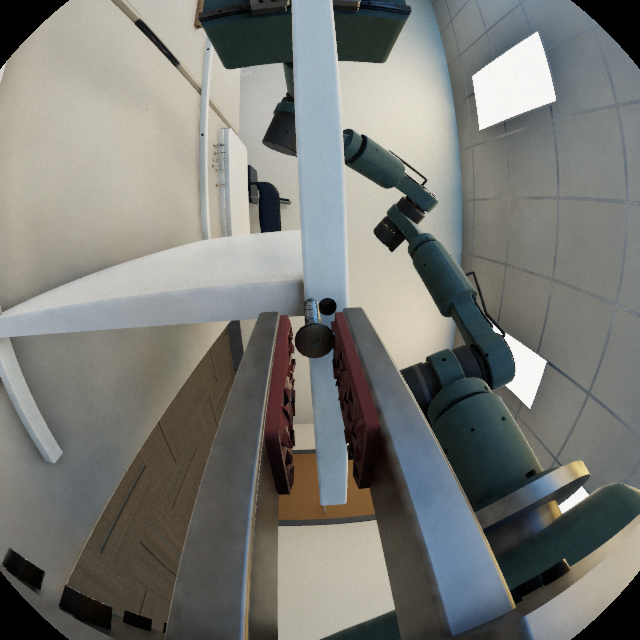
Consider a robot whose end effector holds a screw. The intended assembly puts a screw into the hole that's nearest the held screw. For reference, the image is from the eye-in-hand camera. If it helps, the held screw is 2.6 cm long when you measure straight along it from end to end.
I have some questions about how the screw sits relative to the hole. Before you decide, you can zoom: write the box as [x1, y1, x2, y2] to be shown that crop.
[260, 260, 360, 360]
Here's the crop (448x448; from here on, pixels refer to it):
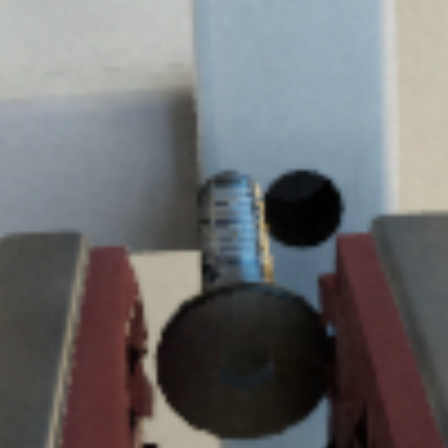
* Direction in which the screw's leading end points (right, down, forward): [-0.06, -0.42, 0.90]
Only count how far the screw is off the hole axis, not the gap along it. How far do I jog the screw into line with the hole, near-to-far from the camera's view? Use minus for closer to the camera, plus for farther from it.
+2.2 mm
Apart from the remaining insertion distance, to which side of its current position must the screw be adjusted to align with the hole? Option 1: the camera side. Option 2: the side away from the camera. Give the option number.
2
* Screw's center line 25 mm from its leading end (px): (244, 360)
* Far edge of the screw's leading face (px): (233, 226)
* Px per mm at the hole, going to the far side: 12.3
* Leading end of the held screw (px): (229, 198)
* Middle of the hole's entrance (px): (302, 209)
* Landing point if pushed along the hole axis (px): (228, 191)
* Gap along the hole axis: 1.6 mm
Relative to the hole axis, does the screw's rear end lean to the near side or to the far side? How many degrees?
Far side, 4.7°
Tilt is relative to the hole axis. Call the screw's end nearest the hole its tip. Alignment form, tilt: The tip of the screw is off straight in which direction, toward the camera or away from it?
The tip is off straight by 4.7° toward the camera.
